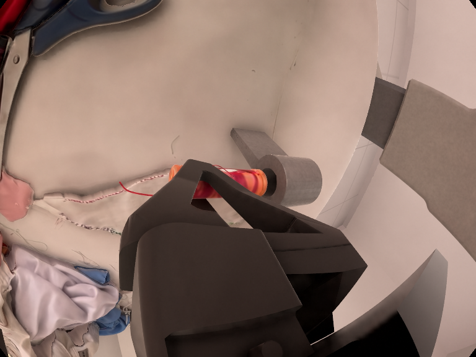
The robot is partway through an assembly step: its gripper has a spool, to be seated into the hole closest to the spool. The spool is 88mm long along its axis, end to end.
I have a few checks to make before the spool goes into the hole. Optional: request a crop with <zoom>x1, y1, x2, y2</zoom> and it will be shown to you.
<zoom>170, 110, 300, 240</zoom>
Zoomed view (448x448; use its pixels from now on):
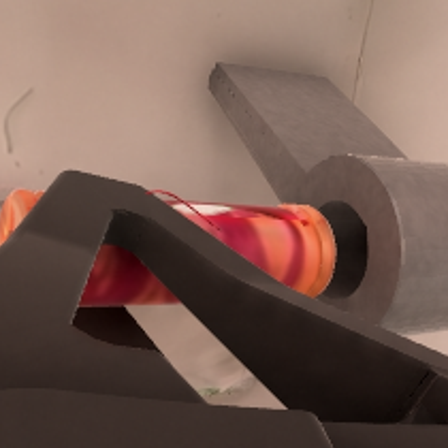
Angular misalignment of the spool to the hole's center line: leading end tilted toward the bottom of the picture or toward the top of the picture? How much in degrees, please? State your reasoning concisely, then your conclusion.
Leading end at [306, 253]
30 mm back along its center line: [174, 252]
If it were straight, that would be at [168, 256]
The difference has a component of 4.6 px toward the top of the picture
At about 5.72 px/mm, that's 4.6 / 5.72 = 0.8 mm
Its back end leans asin(0.8 / 30) = 2° that way, so its leading end points toward the bottom of the picture
=> 2° down
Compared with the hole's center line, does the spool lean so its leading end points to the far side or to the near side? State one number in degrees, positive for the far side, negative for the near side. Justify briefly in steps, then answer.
If it were straight, the spool would be seen about 54° from end-on
It's seen about 49° from end-on
Its back end leans 54 - 49 = 5° to the near side, so its leading end points to the far side
=> 5
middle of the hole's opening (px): [336, 249]
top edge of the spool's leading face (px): [305, 205]
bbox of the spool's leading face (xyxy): [276, 205, 339, 301]
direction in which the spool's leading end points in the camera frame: [0.82, 0.02, 0.57]
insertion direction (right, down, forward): [0.86, -0.01, 0.50]
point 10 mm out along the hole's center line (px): [296, 250]
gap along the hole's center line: 7.3 mm
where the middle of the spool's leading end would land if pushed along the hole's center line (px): [335, 252]
